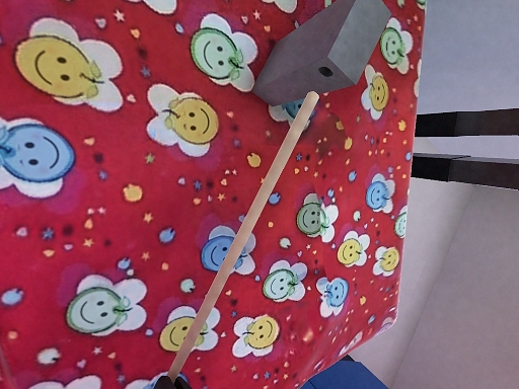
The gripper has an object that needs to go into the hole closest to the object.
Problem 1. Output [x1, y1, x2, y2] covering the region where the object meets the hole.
[250, 40, 390, 180]
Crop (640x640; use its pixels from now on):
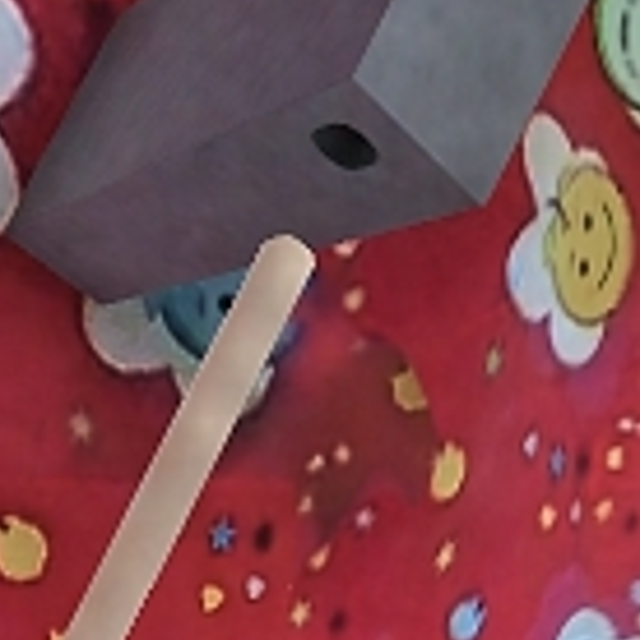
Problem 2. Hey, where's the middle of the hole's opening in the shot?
(344, 146)
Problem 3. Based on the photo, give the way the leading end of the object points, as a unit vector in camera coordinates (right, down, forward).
[0.45, -0.89, 0.03]
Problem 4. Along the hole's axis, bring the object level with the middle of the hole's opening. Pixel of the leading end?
(336, 160)
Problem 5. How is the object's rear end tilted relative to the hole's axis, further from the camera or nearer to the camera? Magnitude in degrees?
1 degree further
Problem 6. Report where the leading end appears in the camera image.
(291, 249)
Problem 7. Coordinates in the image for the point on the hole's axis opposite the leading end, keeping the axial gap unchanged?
(299, 237)
